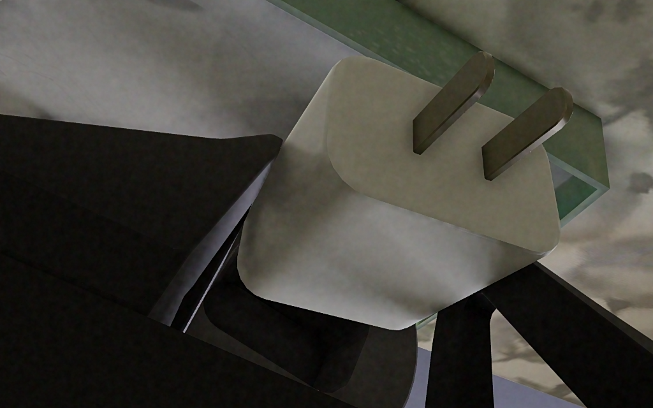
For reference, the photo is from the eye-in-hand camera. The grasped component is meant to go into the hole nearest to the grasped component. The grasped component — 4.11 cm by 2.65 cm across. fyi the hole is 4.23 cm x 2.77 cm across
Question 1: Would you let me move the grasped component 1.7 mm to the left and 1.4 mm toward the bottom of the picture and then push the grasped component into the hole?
No. That move goes the wrong way. Tilt the grasped component's tail end 2° toward the top of the picture, pivoting on its leading end. Turn it 21° clockwise, as seen from its tail end. Shift the grasped component 1.7 mm to the right and 1.4 mm toward the bottom of the picture. Then slide it straight in.
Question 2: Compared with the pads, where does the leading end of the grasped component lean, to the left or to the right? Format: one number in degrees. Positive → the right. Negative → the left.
-3
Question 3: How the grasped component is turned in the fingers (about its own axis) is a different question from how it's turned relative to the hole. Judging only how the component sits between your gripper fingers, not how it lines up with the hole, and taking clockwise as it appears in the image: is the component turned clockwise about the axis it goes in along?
No
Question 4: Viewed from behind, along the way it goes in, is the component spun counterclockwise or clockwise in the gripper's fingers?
counterclockwise
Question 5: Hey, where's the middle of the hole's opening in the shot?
(291, 312)
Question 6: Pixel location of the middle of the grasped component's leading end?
(333, 257)
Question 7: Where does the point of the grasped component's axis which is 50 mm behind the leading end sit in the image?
(485, 121)
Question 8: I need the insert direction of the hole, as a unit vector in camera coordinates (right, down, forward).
[-0.40, 0.50, 0.77]
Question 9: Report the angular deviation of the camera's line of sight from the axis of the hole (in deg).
29°
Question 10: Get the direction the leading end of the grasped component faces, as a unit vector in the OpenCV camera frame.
[-0.42, 0.46, 0.79]
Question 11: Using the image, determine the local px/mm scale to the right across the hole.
3.7
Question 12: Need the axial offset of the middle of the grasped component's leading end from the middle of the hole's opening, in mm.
29.6 mm
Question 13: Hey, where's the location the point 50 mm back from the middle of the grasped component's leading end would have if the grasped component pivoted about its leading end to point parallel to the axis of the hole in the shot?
(479, 108)
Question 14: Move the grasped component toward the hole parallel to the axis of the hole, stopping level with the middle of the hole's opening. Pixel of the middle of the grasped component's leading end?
(285, 306)
